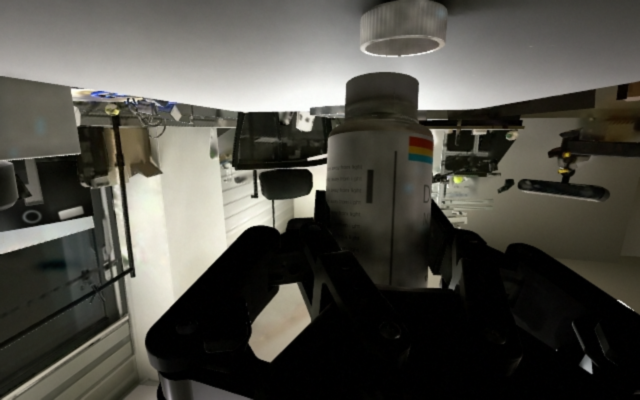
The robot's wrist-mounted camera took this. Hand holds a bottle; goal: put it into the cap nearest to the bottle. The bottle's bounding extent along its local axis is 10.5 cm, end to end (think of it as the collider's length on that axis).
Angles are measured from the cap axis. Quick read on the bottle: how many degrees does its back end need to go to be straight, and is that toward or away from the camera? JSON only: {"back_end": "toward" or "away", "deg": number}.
{"back_end": "away", "deg": 12}
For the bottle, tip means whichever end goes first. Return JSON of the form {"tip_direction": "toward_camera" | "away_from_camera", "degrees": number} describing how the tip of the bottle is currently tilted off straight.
{"tip_direction": "away_from_camera", "degrees": 12}
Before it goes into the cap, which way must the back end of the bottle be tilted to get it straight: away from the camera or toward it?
The back end must be tilted 12° away from the camera.
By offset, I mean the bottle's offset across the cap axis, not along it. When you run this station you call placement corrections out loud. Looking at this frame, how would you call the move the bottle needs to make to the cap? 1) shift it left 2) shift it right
2
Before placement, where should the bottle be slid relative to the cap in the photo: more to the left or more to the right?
It should be slid more to the right.
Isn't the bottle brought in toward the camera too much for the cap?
Yes
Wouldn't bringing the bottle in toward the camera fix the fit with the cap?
No
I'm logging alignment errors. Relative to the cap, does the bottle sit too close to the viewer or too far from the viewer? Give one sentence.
It sits too close to the viewer.
